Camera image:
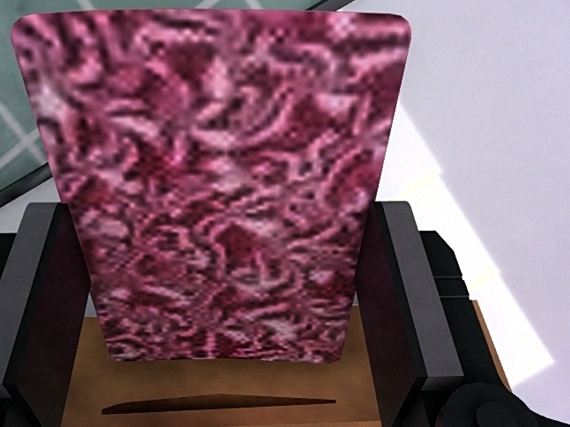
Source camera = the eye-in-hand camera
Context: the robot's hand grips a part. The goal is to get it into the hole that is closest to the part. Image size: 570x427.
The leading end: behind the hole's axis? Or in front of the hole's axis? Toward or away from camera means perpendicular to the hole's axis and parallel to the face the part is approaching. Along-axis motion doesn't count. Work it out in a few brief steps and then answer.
Leading end at (226, 360), hole at (218, 401)
Gap along the axis ≈ 7.2 mm
Pushed straight in, it lands at (229, 376)
Its miss has a component of 22.1 px away from the viewer
Scale that way ≈ 3.49 px/mm
Offset = 22.1 / 3.49 = 6.3 mm
=> behind
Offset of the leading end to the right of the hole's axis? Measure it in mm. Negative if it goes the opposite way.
3.8
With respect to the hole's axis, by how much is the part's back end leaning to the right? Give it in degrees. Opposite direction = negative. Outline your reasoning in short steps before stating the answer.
Leading end at (226, 360)
50 mm back along its center line: (221, 207)
If it were straight, that would be at (201, 208)
The difference has a component of 19.8 px to the right
At about 5.48 px/mm, that's 19.8 / 5.48 = 3.6 mm
Its back end leans asin(3.6 / 50) = 4° that way, so its leading end points to the left
=> 4
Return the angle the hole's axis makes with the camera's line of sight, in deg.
30 degrees
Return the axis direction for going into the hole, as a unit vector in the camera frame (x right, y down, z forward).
[0.05, 0.70, 0.71]
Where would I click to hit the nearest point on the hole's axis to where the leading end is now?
(215, 386)
